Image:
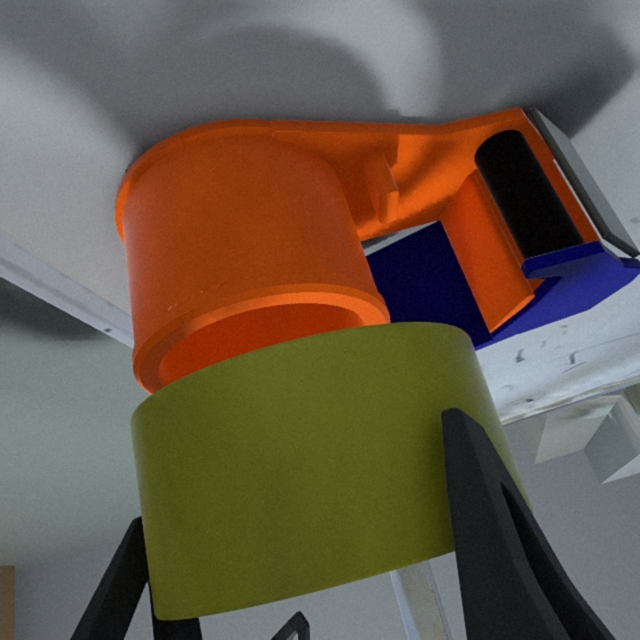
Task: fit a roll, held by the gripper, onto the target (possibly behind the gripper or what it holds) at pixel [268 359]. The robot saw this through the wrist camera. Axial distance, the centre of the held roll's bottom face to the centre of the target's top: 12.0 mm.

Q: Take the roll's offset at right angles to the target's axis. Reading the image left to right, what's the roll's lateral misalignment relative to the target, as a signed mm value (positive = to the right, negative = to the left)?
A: +8 mm
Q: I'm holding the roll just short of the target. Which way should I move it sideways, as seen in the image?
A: Left.
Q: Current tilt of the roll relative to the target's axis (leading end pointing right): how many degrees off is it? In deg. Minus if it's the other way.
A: 0
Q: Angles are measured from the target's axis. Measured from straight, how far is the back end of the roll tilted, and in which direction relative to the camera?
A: 7°, away from the camera
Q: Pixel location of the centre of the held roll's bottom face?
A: (305, 389)
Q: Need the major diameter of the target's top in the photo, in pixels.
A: 258 px
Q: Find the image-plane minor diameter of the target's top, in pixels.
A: 107 px
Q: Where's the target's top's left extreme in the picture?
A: (141, 390)
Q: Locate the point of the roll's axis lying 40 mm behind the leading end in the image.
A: (341, 538)
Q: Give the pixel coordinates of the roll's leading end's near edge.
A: (299, 337)
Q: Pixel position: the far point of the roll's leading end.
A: (308, 418)
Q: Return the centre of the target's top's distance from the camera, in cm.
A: 16.0 cm
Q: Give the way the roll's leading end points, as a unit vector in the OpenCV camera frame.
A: [-0.24, -0.91, 0.33]
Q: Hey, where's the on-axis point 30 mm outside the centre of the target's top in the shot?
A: (290, 460)
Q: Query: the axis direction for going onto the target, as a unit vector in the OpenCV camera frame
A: [-0.24, -0.86, 0.45]
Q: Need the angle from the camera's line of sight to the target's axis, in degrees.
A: 66°
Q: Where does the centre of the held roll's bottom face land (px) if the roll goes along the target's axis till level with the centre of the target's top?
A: (296, 351)
